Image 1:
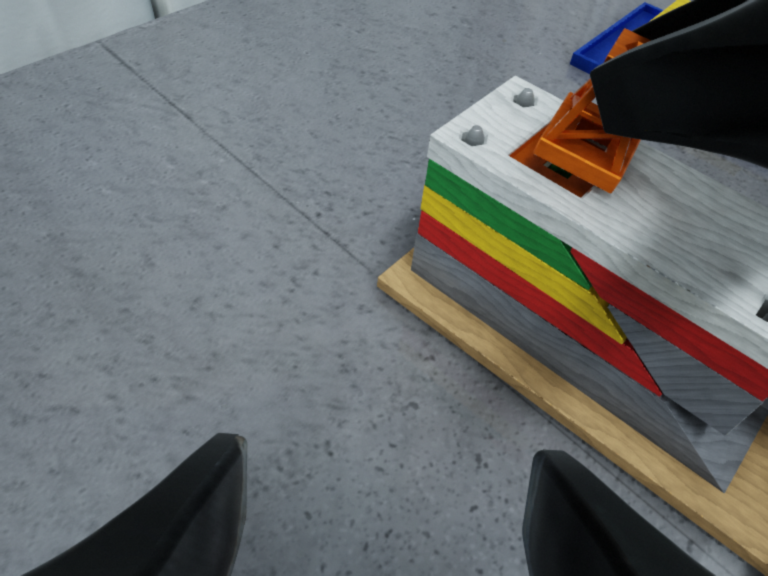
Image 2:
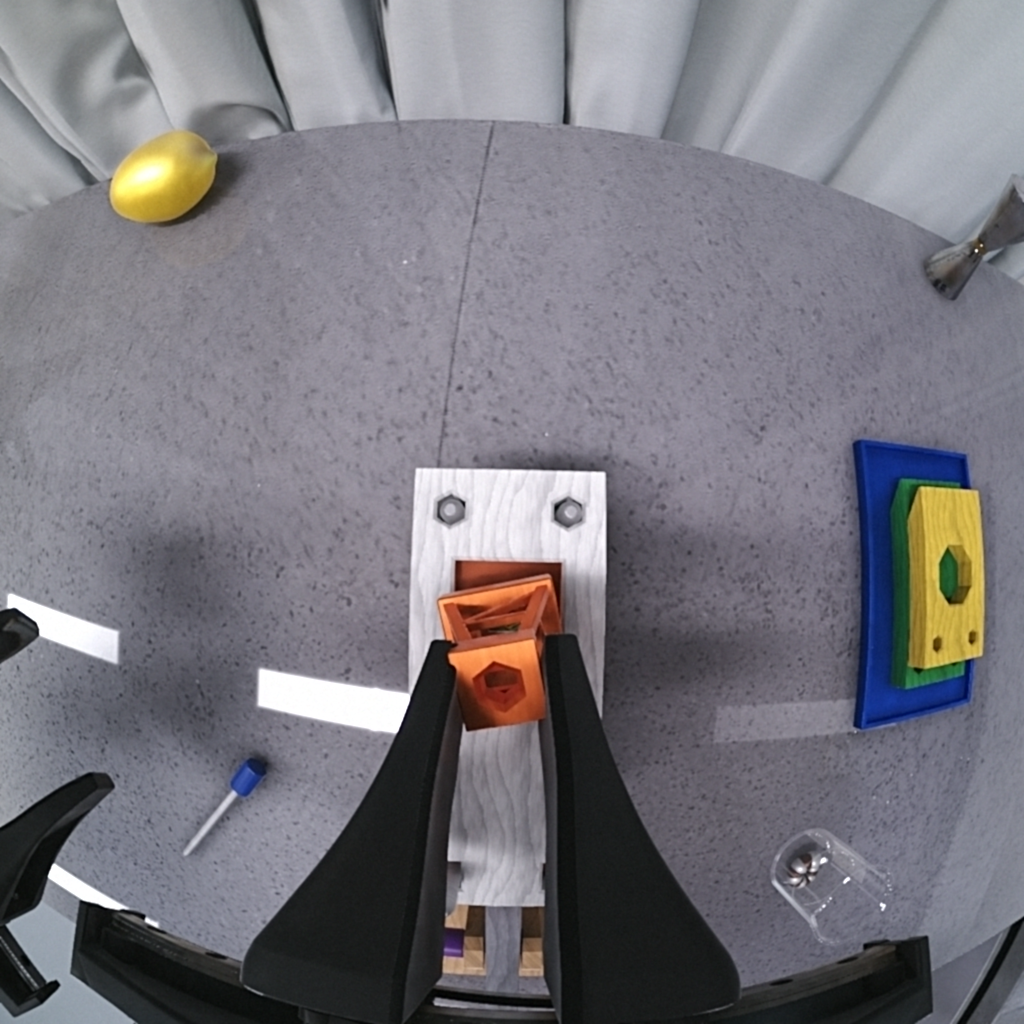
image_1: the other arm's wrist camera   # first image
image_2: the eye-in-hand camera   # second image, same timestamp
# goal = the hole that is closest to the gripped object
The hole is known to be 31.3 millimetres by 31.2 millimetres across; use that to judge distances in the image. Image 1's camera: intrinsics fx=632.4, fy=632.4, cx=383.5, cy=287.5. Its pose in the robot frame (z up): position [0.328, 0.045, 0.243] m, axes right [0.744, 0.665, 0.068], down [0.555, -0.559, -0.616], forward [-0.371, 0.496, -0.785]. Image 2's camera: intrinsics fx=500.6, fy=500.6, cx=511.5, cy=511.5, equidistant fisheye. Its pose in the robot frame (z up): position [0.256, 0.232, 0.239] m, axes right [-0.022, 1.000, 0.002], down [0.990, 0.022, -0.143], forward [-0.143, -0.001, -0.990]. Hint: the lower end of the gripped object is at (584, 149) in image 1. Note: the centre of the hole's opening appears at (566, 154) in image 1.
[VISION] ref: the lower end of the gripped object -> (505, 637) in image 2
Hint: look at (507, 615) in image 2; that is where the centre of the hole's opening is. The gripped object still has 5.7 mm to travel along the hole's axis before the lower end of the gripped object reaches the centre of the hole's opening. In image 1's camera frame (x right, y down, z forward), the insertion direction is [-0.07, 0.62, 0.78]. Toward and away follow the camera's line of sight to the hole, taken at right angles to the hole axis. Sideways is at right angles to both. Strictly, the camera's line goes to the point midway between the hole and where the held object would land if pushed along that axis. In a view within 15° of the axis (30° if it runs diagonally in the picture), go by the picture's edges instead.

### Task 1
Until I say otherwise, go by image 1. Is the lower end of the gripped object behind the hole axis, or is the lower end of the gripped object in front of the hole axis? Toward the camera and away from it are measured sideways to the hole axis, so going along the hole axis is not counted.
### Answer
In front
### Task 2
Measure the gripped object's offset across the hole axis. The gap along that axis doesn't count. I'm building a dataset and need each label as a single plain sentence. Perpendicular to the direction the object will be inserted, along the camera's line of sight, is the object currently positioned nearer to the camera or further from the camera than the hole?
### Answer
It is positioned nearer to the camera.
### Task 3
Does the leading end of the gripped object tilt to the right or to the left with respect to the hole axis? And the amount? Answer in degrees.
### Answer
7 degrees left
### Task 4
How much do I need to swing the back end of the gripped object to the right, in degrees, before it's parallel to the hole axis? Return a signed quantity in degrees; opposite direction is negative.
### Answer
-7
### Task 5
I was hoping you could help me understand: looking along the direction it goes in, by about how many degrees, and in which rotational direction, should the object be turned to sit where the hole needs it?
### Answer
12° clockwise
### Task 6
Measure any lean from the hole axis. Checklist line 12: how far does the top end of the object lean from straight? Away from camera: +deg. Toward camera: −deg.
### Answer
-3°
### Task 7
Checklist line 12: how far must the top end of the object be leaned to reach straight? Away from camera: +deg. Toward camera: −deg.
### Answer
3°
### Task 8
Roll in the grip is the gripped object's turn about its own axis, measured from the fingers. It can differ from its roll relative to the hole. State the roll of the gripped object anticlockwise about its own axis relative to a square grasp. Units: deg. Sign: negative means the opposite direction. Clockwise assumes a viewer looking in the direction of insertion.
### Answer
+12
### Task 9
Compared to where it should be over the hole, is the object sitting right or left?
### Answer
right
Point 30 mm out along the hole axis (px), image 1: (593, 82)
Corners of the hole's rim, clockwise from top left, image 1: (505, 153), (553, 115), (626, 155), (581, 197)
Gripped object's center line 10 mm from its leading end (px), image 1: (597, 128)
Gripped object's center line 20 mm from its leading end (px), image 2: (503, 657)
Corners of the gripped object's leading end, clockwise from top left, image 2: (440, 594), (549, 573), (569, 677), (464, 696)
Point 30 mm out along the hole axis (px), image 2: (506, 623)
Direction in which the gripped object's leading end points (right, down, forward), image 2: [0.02, 0.01, 1.00]
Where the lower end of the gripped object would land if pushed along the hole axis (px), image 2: (506, 635)
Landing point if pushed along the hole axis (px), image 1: (579, 162)
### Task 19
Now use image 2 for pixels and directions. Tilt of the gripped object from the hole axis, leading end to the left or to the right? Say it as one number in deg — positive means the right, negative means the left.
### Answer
+1
